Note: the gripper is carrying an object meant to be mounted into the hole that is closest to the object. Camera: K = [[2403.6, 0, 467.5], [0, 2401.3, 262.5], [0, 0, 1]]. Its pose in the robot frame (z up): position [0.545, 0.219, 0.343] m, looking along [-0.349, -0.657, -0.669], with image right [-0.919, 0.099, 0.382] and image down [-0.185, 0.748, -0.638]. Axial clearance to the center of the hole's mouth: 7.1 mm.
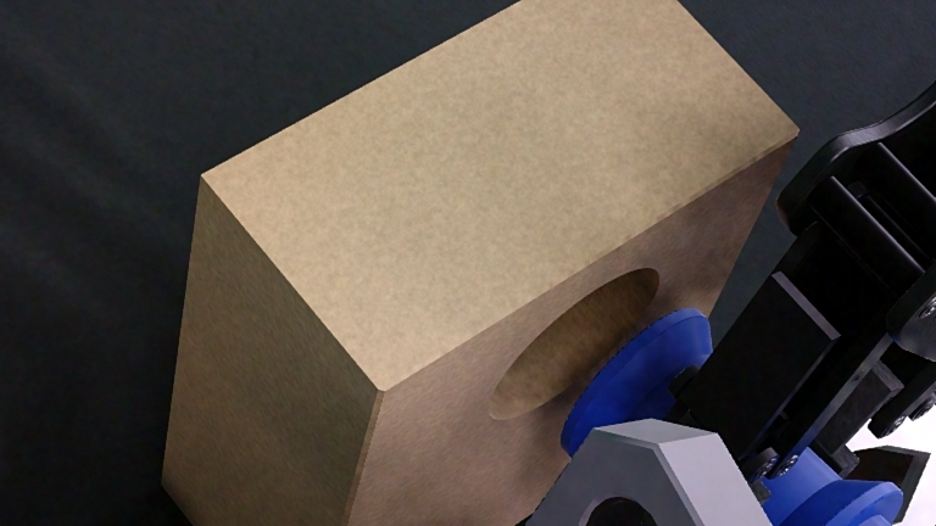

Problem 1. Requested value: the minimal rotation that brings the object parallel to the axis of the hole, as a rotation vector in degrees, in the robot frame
[-4, -3, -2]

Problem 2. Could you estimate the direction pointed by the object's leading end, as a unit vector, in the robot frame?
[0.61, -0.79, -0.09]

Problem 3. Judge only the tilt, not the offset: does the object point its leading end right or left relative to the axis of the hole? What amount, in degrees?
left, 5 degrees

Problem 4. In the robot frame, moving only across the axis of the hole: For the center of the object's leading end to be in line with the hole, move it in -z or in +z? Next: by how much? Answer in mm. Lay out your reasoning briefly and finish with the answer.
Move right ≈ -3.0 mm, along [-0.56, -0.41, 0.72]
Move away from the camera ≈ -12.8 mm, along [-0.58, -0.42, -0.70]
z: -3.0 × 0.72 + -12.8 × -0.7 = 6.8 mm
=> +z, 6.8 mm

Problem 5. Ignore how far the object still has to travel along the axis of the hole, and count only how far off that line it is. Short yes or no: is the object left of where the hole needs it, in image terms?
No

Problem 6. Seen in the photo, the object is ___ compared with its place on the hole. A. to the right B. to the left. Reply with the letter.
A

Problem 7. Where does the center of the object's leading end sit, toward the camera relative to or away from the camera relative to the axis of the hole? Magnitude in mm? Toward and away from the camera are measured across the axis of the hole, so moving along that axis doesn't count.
away, 12.8 mm

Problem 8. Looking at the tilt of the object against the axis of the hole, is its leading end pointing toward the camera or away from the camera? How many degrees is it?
away, 2 degrees

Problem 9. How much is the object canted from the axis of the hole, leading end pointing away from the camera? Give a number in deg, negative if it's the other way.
2
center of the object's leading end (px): (630, 380)
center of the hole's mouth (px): (575, 344)
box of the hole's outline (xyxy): [489, 267, 659, 419]
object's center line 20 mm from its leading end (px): (716, 462)
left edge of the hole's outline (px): (491, 417)
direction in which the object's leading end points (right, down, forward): [-0.67, -0.65, 0.37]
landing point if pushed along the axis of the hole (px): (603, 348)
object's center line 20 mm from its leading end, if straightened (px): (709, 470)
